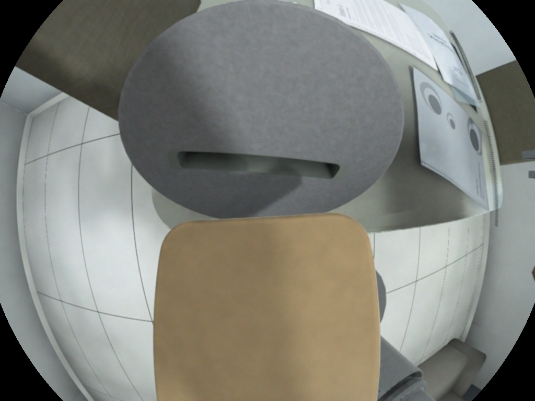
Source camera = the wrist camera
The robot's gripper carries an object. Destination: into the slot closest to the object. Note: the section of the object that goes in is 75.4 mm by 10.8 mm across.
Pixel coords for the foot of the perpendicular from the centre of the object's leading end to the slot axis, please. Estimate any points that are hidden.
(259, 224)
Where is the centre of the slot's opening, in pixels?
(260, 164)
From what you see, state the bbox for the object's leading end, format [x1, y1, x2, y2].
[181, 209, 344, 227]
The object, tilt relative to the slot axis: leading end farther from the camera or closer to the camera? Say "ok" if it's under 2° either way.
closer
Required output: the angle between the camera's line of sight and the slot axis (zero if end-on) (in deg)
48.9°
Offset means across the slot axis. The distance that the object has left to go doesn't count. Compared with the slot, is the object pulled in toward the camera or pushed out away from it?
Pulled in
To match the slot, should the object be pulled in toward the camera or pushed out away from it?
Pushed out
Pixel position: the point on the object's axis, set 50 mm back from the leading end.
(258, 364)
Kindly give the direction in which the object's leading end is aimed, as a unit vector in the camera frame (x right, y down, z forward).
[0.00, -0.88, 0.47]
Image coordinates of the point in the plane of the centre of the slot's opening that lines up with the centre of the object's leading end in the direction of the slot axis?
(259, 159)
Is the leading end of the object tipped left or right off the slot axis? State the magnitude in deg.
right, 0.2°
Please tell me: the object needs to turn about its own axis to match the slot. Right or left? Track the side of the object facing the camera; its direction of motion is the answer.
right
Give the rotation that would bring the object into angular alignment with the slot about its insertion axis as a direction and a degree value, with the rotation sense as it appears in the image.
clockwise 15.7 deg
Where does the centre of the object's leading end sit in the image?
(259, 220)
